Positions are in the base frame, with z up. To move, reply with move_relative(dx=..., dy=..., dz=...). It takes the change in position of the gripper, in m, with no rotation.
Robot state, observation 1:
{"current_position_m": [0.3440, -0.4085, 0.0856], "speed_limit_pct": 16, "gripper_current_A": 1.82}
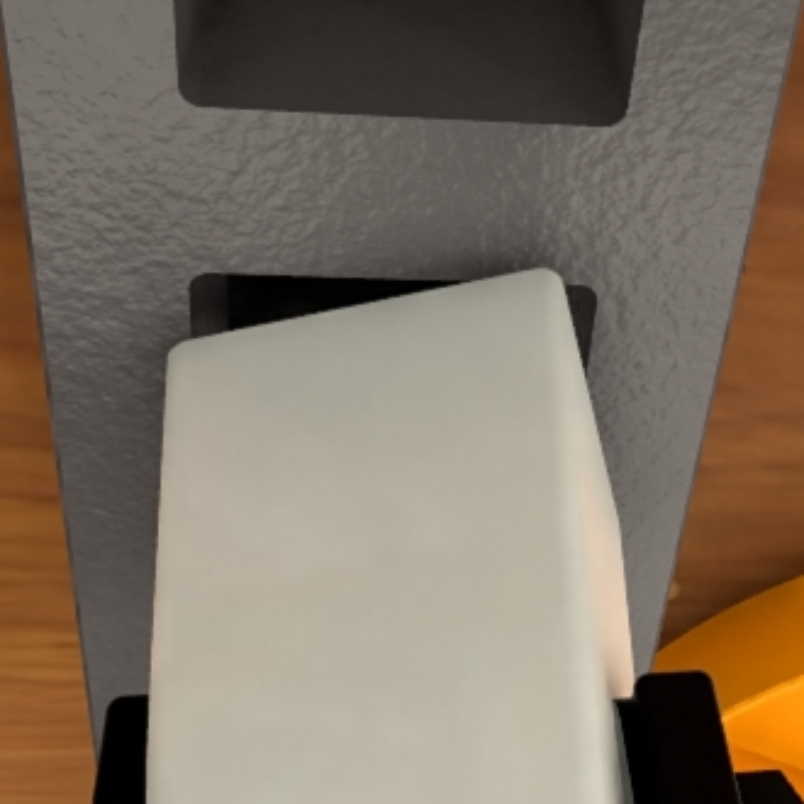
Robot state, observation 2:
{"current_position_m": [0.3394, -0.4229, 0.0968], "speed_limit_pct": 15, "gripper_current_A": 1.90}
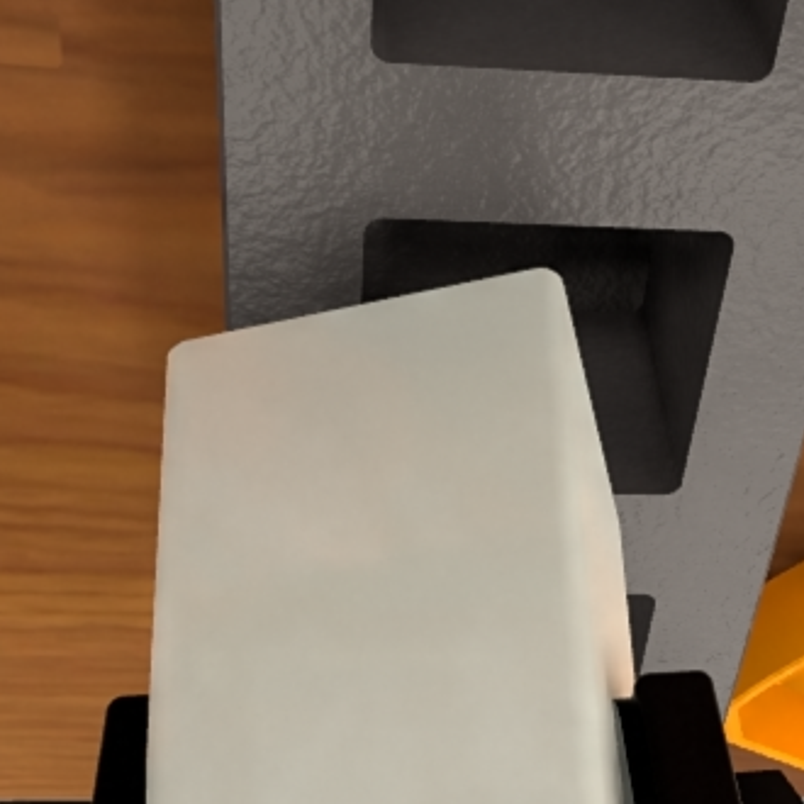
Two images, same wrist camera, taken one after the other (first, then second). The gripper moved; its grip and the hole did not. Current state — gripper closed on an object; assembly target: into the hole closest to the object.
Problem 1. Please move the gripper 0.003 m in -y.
move_relative(dx=0.0000, dy=-0.0030, dz=0.0000)

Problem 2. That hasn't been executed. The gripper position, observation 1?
[0.3440, -0.4085, 0.0856]
